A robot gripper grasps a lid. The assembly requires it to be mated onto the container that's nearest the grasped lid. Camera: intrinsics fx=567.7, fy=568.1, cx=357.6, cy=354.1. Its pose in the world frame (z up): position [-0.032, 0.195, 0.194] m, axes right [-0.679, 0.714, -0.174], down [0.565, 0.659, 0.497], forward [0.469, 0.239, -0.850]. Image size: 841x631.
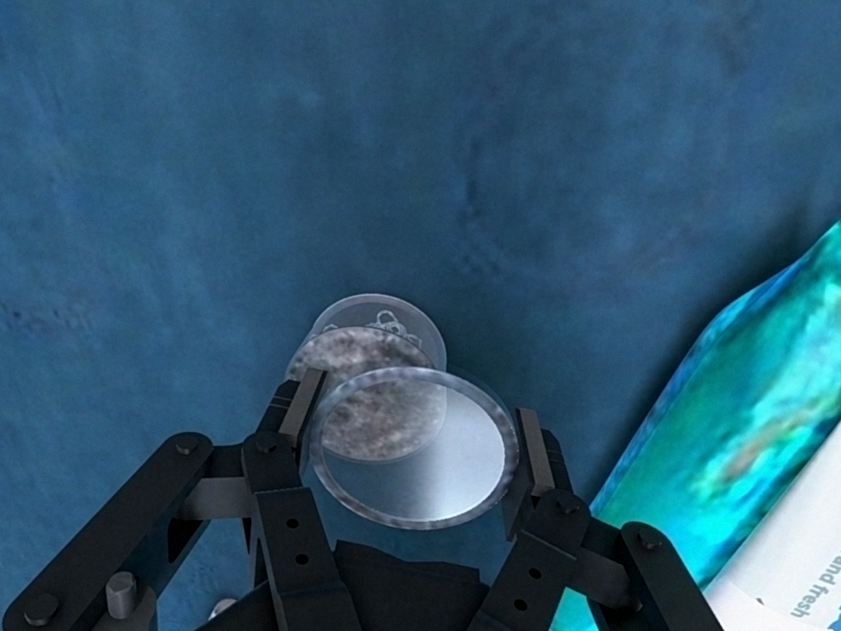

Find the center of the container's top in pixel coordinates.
(363, 398)
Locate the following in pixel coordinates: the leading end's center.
(411, 442)
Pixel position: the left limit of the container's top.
(284, 379)
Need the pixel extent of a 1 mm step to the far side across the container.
2.3
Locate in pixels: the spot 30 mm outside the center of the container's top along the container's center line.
(347, 452)
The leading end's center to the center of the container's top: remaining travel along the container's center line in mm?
30.2 mm
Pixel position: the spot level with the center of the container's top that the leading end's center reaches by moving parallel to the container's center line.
(420, 387)
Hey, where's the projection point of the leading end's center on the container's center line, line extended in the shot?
(347, 453)
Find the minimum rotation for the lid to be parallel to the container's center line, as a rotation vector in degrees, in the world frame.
[2, 0, 0]
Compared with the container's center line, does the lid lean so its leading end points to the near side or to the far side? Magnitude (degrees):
near side, 1 degree
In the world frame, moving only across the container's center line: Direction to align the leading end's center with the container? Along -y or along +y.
-y
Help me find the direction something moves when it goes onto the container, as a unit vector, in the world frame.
[0.00, 0.00, -1.00]
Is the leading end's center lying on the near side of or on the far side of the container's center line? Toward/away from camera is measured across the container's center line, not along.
near side
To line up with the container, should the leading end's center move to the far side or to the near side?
far side
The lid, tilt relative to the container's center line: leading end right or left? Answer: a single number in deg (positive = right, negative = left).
-1
